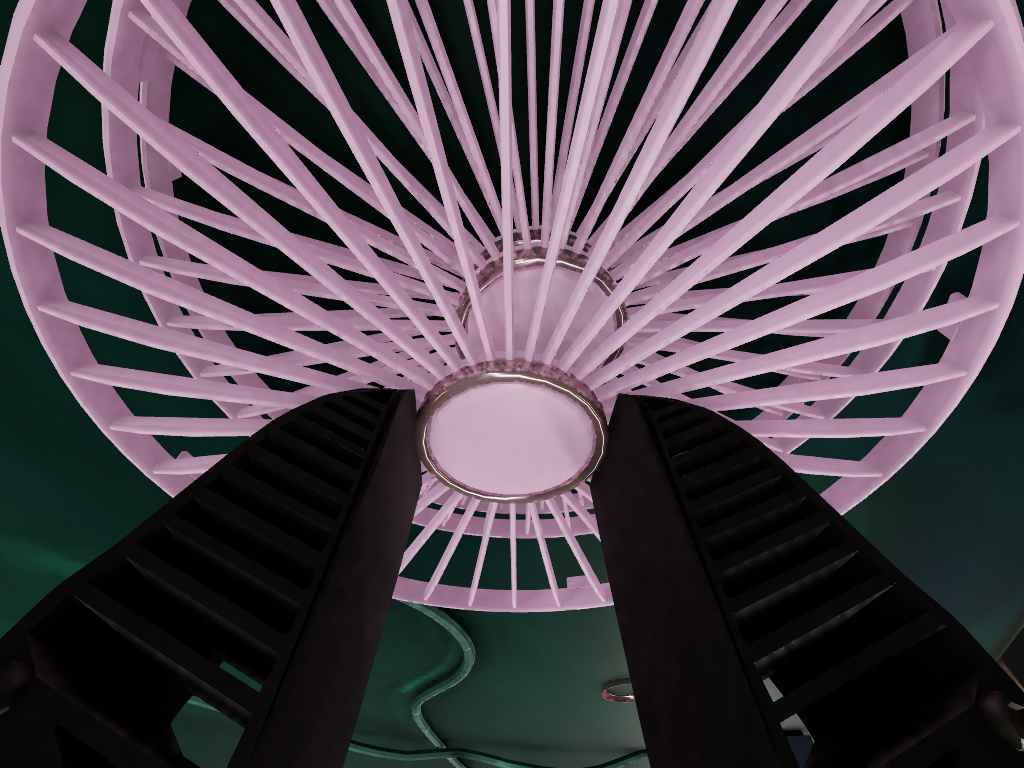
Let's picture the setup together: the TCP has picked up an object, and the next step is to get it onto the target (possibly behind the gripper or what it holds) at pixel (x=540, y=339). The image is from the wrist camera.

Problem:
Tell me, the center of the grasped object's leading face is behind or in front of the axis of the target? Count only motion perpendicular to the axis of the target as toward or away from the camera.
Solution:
Behind
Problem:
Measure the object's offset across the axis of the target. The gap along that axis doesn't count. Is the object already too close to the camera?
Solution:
No
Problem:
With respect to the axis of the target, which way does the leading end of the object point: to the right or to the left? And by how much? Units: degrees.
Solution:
Right, 2°
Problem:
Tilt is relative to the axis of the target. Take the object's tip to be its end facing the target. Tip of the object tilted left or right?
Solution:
Right
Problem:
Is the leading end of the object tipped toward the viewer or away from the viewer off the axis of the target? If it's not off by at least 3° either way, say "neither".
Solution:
neither
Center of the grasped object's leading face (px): (512, 397)
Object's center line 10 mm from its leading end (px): (511, 438)
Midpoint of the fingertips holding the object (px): (511, 429)
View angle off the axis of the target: 33°
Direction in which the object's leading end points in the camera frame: [0.01, -0.64, 0.76]
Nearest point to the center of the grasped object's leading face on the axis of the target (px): (542, 357)
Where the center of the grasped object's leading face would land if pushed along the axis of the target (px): (511, 379)
